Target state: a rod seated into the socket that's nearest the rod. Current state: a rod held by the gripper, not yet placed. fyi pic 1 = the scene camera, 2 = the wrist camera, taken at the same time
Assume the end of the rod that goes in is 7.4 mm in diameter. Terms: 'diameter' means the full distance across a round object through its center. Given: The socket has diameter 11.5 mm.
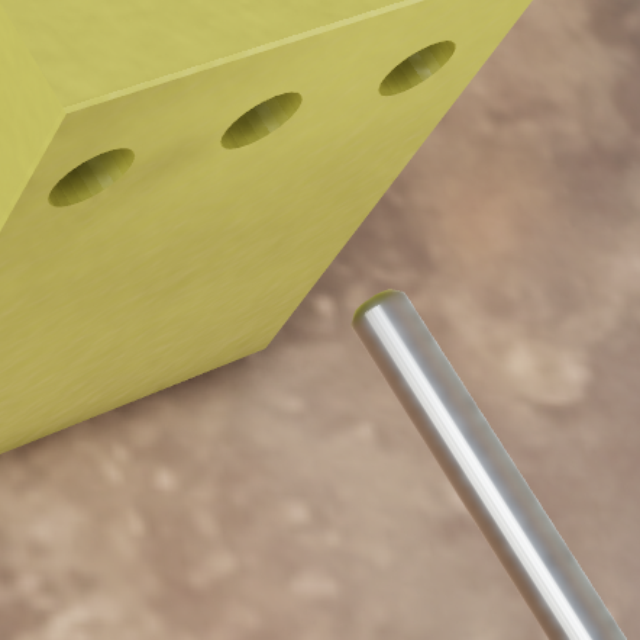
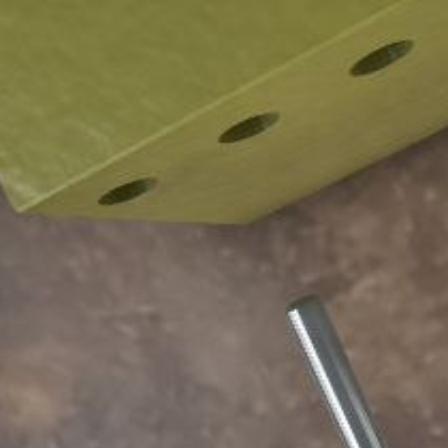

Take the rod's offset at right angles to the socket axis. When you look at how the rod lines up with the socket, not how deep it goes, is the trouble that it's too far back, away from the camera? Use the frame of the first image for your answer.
No
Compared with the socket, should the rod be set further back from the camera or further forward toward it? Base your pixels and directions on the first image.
Further back
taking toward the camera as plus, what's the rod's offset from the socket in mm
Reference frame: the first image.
+4.6 mm
